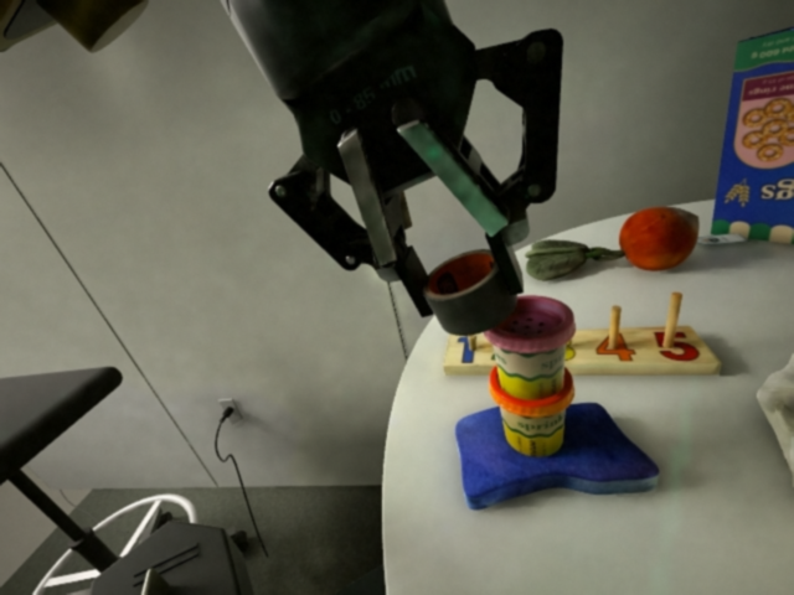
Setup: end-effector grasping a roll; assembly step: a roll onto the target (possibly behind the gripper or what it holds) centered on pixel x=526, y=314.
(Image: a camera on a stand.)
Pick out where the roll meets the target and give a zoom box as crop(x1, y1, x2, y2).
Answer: crop(340, 190, 630, 480)
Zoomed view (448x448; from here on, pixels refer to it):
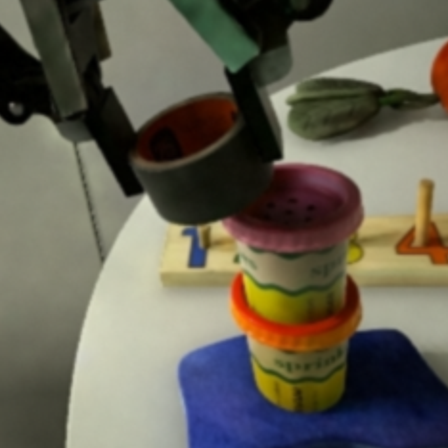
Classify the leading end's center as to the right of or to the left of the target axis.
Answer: Left
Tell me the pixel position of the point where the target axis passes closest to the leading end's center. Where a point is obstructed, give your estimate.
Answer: (287, 168)
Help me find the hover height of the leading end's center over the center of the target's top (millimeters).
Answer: 10.4 mm
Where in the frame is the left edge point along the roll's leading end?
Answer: (154, 200)
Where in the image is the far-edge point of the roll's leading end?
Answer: (210, 150)
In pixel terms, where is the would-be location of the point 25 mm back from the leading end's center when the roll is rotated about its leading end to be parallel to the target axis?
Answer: (204, 122)
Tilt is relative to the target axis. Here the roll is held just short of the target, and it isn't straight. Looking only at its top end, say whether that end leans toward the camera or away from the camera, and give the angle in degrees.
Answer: Toward the camera, 6°
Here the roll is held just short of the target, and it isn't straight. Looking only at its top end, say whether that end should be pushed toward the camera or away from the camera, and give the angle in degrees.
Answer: Away from the camera, 6°
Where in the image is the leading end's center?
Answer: (211, 183)
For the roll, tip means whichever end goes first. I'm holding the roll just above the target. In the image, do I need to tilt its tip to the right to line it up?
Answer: No
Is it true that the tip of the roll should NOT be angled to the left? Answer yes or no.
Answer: no
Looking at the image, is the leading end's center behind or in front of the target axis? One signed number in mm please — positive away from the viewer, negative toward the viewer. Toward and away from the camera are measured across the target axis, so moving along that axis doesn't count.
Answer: -7.3
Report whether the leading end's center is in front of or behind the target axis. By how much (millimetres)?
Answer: In front, 7.3 mm
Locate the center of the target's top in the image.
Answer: (288, 192)
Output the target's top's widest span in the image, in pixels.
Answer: 140 px
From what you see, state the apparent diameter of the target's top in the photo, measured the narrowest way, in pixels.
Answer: 68 px
